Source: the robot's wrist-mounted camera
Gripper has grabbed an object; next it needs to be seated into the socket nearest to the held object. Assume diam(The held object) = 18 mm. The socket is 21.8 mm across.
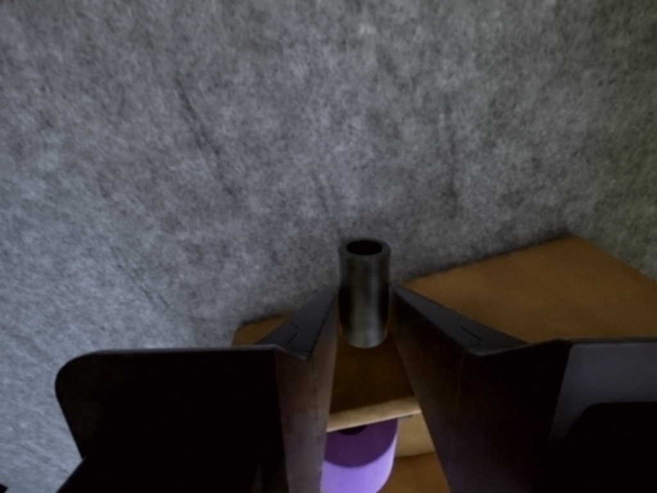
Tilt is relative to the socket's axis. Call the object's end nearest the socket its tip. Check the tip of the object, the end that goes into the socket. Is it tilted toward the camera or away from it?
Toward the camera

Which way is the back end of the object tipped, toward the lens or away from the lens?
Away from the lens

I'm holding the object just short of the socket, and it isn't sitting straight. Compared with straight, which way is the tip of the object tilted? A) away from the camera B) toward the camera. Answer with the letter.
B

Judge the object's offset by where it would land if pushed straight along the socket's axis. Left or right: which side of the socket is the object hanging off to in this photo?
right

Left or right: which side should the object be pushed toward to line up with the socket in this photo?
left

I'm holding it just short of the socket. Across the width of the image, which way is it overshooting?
To the right.

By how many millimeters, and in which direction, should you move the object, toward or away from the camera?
2.0 mm away from the camera
